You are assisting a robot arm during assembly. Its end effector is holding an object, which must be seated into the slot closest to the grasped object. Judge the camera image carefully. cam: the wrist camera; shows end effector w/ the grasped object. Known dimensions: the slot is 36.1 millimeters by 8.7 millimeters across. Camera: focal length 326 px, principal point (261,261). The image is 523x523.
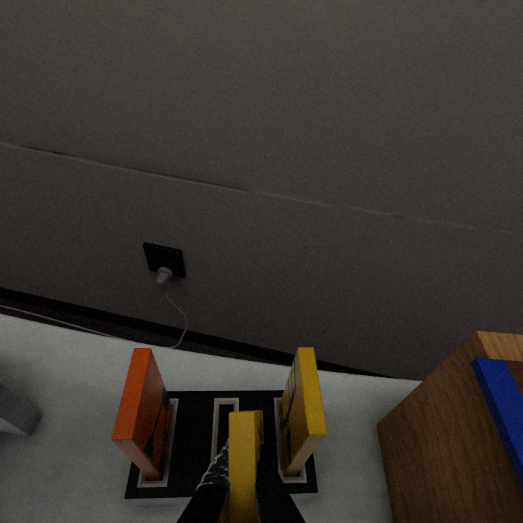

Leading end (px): (257,447)
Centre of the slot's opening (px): (225,438)
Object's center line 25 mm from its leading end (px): (254,453)
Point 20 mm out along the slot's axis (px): (225,426)
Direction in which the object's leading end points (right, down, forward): [0.03, 0.41, 0.91]
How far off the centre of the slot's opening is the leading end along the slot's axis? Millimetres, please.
Hard to tell when looking along the axis: about 0 to 19 mm. A look from the side would help.
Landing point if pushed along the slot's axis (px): (256,451)
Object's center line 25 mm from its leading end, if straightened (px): (260,433)
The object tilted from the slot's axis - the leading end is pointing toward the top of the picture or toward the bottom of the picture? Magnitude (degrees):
Up, 18°
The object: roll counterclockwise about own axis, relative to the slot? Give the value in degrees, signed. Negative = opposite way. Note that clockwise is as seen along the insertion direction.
0
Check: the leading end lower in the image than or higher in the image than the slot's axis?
Lower
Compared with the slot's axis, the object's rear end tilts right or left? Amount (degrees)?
Left, 6°
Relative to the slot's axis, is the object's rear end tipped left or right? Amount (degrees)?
Left, 6°
